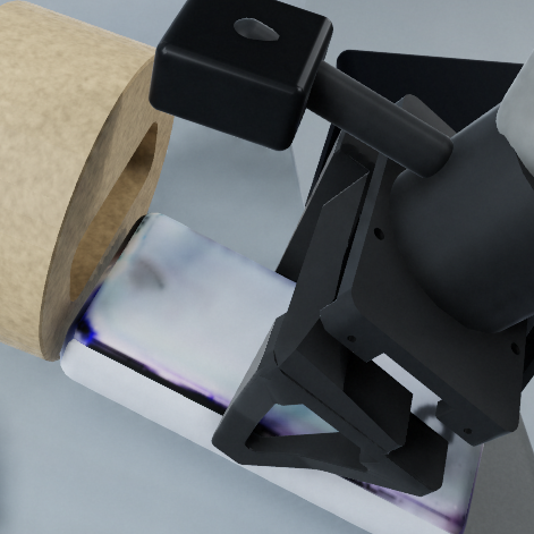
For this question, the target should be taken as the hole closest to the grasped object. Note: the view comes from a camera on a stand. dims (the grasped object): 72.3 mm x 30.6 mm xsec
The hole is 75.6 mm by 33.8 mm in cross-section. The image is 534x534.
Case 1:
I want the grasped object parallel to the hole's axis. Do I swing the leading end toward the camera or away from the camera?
away
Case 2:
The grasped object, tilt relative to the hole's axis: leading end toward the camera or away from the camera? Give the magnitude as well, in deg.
6° toward
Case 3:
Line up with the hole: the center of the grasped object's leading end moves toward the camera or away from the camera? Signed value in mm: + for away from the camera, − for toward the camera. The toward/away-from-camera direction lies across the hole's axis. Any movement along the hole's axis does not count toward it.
-10.2
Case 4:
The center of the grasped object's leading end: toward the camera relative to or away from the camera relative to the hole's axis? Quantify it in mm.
10.2 mm away
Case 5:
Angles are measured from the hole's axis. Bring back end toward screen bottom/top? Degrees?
Toward screen top, 6°
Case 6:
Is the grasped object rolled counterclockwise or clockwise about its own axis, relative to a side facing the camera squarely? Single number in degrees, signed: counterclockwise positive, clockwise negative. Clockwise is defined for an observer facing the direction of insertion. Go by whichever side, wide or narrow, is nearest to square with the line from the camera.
-34
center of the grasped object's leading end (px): (99, 282)
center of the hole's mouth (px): (116, 207)
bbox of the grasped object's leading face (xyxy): [53, 209, 141, 361]
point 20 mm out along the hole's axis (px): (167, 227)
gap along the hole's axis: 2.1 mm
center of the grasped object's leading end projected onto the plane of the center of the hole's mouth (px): (94, 280)
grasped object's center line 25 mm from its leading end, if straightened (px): (161, 306)
